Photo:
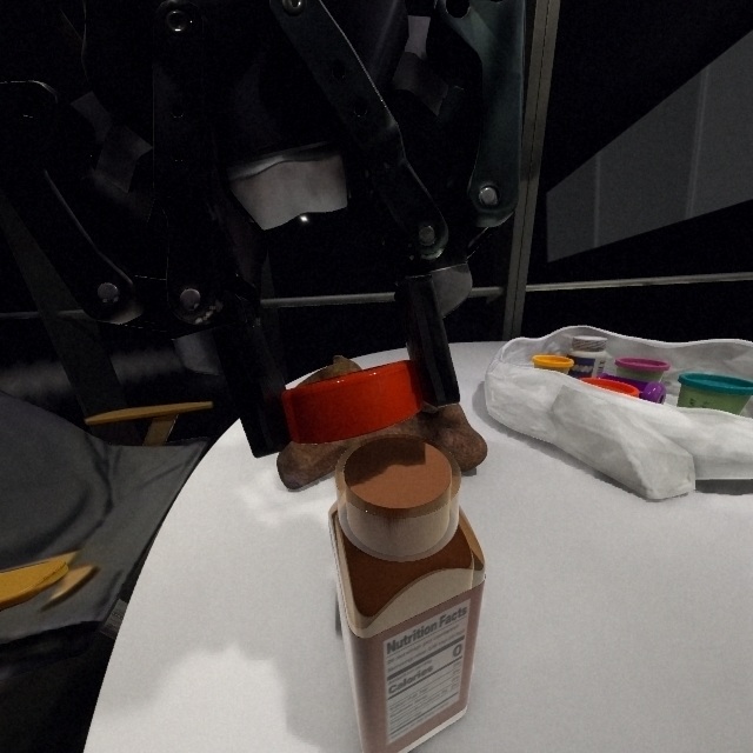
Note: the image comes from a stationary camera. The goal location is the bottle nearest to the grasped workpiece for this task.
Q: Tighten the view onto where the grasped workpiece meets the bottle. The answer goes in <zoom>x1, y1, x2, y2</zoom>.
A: <zoom>230, 290, 520, 580</zoom>
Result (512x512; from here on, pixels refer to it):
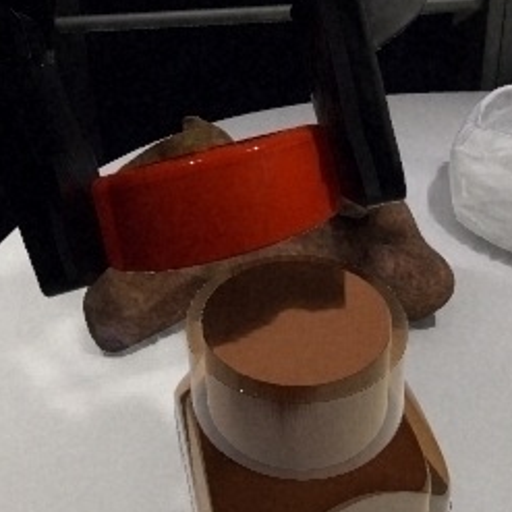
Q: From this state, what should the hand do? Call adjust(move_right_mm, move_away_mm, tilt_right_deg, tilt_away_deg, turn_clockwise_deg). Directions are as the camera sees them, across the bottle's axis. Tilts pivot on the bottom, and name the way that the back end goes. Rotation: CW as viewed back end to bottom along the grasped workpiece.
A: adjust(11.3, -10.5, 11, -14, 0)
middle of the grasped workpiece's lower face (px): (227, 226)
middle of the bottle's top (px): (293, 309)
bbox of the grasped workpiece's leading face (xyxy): [109, 194, 342, 274]
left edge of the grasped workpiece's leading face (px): (114, 254)
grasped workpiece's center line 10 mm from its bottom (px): (214, 176)
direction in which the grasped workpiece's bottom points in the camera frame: [0.24, 0.97, 0.06]
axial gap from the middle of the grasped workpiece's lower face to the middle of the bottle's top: 0.0116 m
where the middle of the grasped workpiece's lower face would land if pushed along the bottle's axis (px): (231, 278)
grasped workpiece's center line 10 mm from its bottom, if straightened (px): (224, 177)
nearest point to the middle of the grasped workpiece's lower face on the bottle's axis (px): (292, 251)
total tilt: 18 degrees
